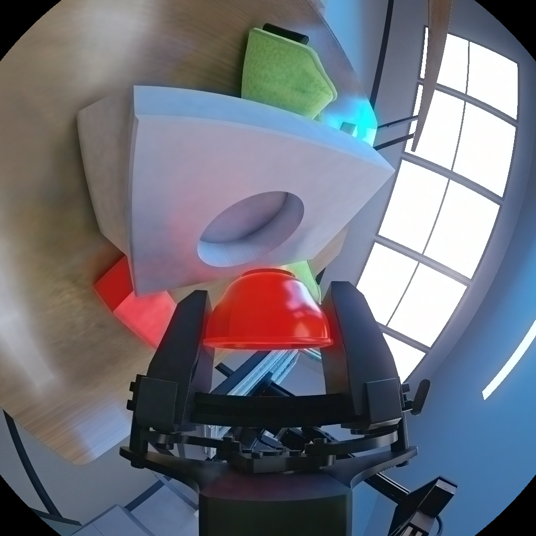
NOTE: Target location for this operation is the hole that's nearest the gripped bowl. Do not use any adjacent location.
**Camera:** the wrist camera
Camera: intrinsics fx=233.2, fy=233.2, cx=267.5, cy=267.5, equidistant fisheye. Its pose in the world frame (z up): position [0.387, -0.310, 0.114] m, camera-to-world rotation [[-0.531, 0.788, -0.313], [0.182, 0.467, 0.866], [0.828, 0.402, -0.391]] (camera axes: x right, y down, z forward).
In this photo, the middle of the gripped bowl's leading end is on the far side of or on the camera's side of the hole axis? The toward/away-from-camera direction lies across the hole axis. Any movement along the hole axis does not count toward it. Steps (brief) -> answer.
Leading end at (267, 278), hole at (253, 234)
Gap along the axis ≈ 9.7 mm
Pushed straight in, it lands at (257, 258)
Its miss has a component of 23.2 px away from the camera
Scale that way ≈ 1.19 px/mm
Offset = 23.2 / 1.19 = 19.5 mm
Answer: far side
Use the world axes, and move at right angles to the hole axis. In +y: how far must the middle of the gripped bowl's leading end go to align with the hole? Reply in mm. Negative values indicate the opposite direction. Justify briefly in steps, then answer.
Move right ≈ 2.8 mm, along [-0.84, -0.05, 0.55]
Move away from the camera ≈ -19.4 mm, along [-0.13, 0.99, -0.11]
y: 2.8 × -0.05 + -19.4 × 0.99 = -19.3 mm
Answer: -19.3
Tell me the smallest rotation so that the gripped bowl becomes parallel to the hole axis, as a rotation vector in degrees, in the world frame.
[0, -25, 5]
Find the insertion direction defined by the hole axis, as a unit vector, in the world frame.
[-0.53, -0.16, -0.83]
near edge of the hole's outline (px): (237, 201)
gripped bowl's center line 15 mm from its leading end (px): (267, 316)
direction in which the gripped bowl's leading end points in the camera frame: [0.00, -0.92, 0.38]
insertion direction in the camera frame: [-0.43, -0.83, 0.35]
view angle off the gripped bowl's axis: 70 degrees
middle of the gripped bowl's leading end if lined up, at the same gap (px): (266, 258)
